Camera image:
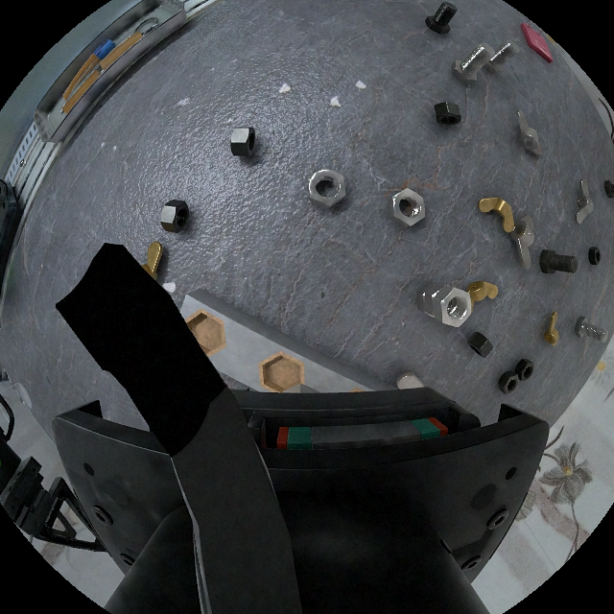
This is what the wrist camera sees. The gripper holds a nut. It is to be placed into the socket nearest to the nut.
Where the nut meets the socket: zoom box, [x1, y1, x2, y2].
[200, 320, 350, 470]
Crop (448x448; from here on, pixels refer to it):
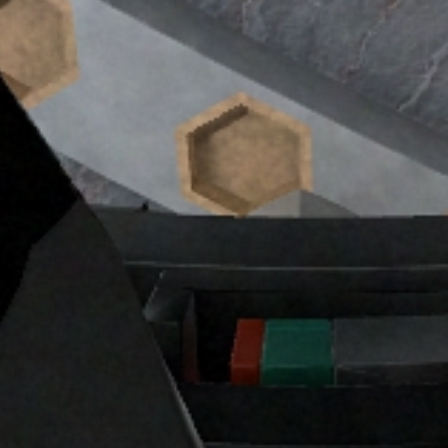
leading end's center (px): [302, 247]
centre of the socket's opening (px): [244, 163]
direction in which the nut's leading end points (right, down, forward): [-0.01, -0.18, 0.98]
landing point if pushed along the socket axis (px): [304, 171]
